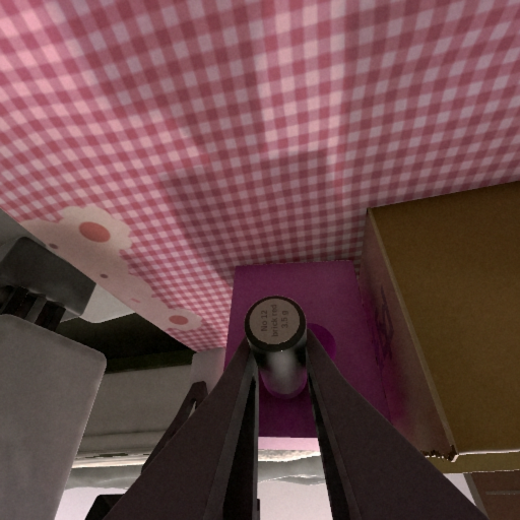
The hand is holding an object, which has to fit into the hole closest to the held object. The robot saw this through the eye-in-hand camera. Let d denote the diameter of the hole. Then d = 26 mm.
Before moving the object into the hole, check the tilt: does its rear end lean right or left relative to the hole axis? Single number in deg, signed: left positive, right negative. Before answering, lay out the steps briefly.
Leading end at [284, 375]
50 mm back along its center line: [275, 324]
If it were straight, that would be at [277, 328]
The difference has a component of 2.8 px left
At about 2.91 px/mm, that's 2.8 / 2.91 = 1.0 mm
Its rear end leans asin(1.0 / 50) = 1° that way, so its leading end points right
Answer: 1

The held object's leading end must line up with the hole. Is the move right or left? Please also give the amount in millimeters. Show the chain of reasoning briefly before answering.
Leading end at [284, 375], hole at [310, 346]
Gap along the axis ≈ 1.9 mm
Pushed straight in, it lands at [284, 376]
Its miss has a component of 26.5 px left
Scale that way ≈ 2.01 px/mm
Offset = 26.5 / 2.01 = 13.2 mm
Answer: Right, 13.2 mm

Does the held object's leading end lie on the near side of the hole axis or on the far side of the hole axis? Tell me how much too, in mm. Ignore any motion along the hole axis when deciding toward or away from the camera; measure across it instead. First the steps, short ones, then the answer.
Leading end at [284, 375], hole at [310, 346]
Gap along the axis ≈ 1.9 mm
Pushed straight in, it lands at [284, 376]
Its miss has a component of 30.8 px to the near side
Scale that way ≈ 2.0 px/mm
Offset = 30.8 / 2.0 = 15.4 mm
Answer: Near side, 15.4 mm

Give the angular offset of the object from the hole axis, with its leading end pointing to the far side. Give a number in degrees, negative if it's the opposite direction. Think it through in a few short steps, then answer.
If it were straight, the object would be seen about 17° from end-on
It's seen about 19° from end-on
Its rear end leans 19 - 17 = 2° to the far side, so its leading end points to the near side
Answer: -2

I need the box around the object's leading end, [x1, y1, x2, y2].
[262, 353, 306, 398]

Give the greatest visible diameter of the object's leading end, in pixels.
46 px

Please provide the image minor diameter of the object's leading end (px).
44 px

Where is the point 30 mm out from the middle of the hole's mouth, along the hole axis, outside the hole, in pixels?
[312, 318]

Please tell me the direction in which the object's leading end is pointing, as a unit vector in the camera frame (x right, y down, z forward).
[0.13, 0.66, 0.74]
